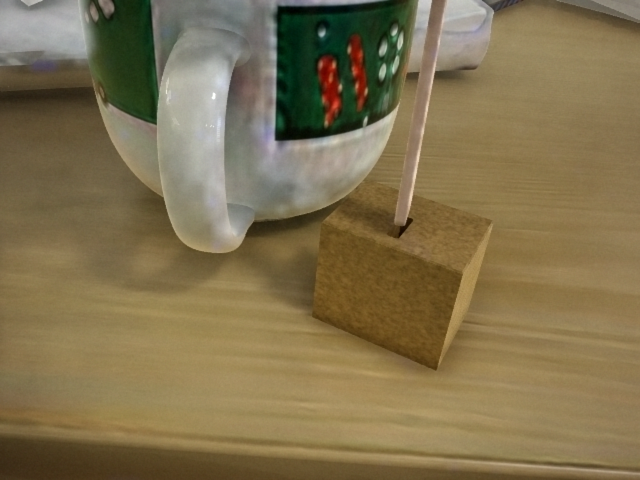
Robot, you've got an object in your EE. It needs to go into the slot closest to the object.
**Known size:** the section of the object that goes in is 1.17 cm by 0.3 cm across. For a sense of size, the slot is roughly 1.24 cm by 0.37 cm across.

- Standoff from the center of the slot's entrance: 2.7 mm
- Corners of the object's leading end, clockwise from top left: (399, 208), (409, 210), (403, 230), (392, 228)
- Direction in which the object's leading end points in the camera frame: [-0.07, 0.81, 0.58]
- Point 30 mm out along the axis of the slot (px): (419, 128)
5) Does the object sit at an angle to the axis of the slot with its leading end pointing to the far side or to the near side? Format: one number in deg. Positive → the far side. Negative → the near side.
+1
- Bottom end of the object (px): (401, 219)
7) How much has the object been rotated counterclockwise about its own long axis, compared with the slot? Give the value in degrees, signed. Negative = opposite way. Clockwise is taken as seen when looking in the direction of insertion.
+13
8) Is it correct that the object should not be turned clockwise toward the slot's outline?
No
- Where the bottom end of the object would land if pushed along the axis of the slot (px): (400, 226)
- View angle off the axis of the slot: 58 degrees
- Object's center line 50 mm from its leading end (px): (432, 39)
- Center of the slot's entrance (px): (400, 226)
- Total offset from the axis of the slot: 0.1 mm
